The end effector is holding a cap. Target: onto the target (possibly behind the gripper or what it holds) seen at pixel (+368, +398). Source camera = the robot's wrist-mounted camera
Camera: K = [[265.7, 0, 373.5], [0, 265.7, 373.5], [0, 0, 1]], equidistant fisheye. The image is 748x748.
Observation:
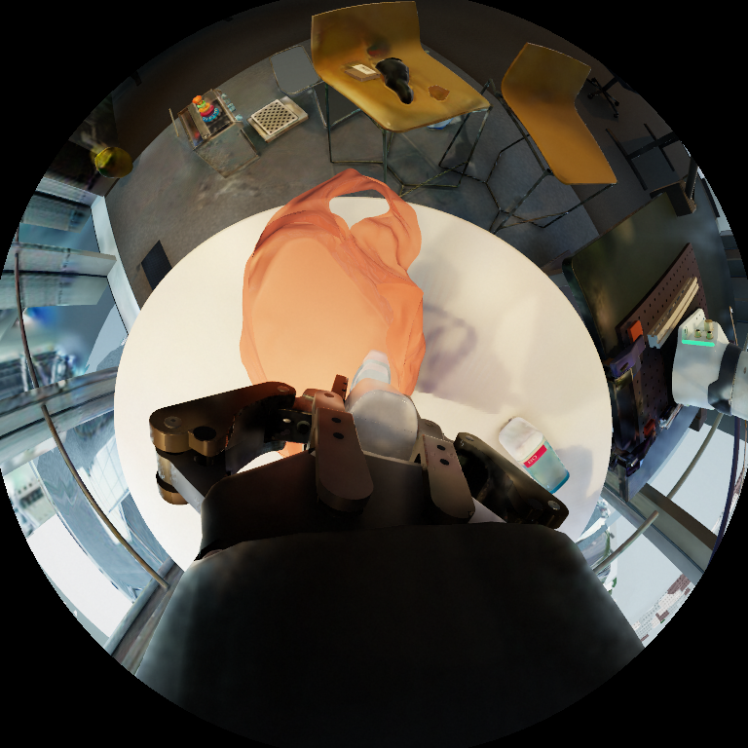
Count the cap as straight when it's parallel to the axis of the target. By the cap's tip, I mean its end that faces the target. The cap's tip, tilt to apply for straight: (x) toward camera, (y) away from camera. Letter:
x
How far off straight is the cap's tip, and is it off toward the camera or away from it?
8°, away from the camera
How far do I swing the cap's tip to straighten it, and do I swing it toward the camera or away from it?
8°, toward the camera
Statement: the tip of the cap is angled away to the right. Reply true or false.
false
